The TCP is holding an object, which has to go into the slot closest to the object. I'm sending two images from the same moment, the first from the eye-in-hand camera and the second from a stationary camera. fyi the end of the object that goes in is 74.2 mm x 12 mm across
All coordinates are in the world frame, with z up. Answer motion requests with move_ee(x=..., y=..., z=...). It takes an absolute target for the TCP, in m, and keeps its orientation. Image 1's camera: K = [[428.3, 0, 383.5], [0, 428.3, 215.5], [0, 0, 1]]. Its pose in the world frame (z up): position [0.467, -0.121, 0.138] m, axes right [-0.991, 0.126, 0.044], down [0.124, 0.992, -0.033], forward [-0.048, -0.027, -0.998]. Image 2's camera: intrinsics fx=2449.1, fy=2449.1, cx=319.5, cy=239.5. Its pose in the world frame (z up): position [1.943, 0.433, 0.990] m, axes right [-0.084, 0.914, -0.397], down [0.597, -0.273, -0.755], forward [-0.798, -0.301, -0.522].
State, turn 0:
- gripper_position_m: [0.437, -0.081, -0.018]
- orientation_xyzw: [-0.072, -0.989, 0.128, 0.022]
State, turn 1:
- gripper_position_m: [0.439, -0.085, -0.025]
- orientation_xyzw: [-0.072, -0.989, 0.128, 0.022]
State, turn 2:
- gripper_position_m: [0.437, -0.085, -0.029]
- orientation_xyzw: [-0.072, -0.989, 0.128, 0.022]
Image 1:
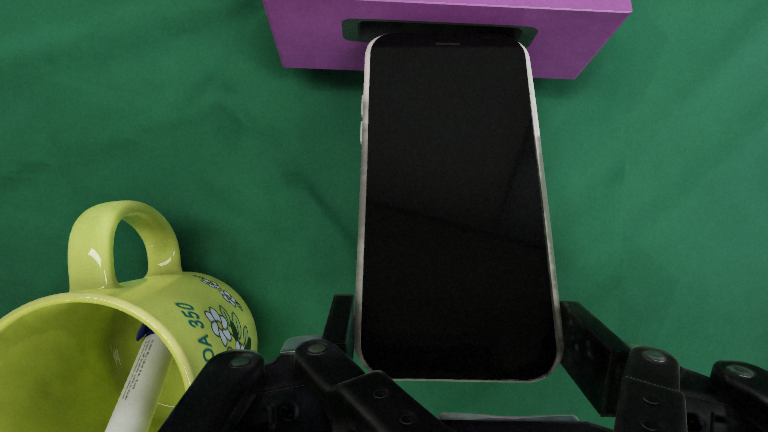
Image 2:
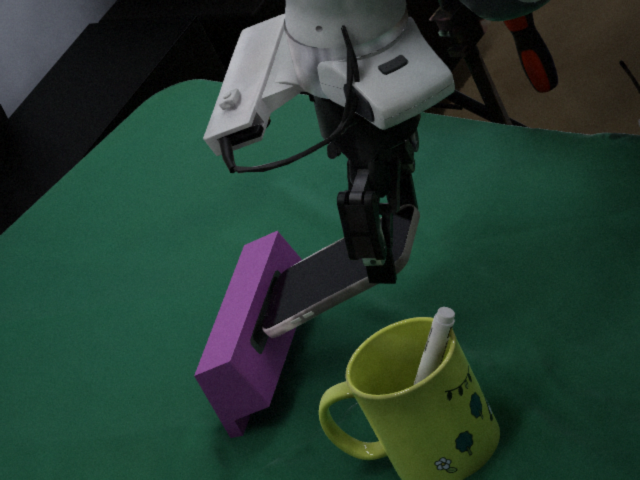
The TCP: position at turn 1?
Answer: [0.439, -0.085, -0.025]
